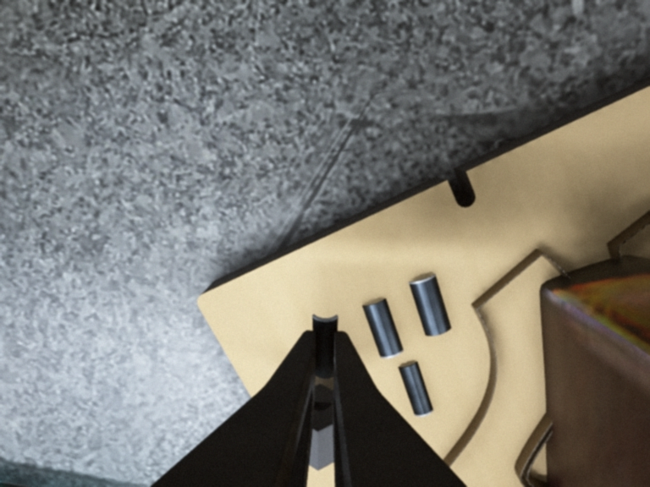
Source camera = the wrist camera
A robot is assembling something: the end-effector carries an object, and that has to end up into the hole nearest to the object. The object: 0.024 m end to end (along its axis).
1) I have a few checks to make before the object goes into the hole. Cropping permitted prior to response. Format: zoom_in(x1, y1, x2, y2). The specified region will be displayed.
zoom_in(260, 270, 420, 430)
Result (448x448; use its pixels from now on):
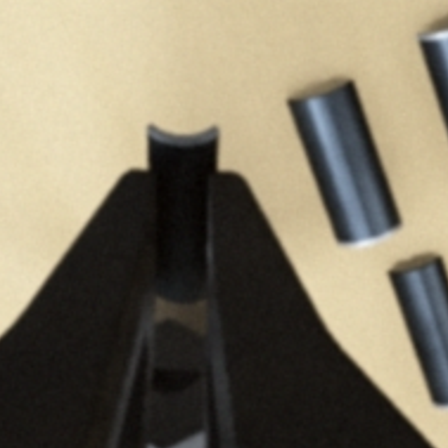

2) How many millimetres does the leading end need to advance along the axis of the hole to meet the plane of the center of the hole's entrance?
8 mm

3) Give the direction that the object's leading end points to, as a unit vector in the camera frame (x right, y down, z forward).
[0.00, 0.82, 0.57]

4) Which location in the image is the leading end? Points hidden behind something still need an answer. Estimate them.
(182, 295)

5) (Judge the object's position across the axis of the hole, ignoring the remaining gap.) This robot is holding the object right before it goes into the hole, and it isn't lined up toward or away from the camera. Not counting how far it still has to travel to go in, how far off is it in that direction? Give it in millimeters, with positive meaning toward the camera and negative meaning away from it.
-4 mm

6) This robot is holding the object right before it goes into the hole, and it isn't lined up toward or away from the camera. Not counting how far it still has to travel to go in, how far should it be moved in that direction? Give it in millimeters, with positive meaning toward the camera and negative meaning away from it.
+4 mm

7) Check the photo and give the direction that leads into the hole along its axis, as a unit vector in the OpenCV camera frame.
[0.00, 0.82, 0.57]

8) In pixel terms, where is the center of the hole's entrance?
(165, 381)

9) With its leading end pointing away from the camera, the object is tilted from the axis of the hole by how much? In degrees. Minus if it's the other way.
0.5

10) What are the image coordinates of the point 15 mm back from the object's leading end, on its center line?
(182, 198)

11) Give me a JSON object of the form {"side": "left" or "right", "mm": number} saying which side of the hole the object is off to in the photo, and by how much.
{"side": "right", "mm": 2}

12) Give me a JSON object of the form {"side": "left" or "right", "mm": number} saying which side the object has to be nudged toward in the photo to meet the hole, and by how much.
{"side": "left", "mm": 2}

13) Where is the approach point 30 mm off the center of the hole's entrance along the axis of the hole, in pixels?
(164, 183)

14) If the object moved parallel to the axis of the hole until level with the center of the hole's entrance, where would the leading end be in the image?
(182, 345)
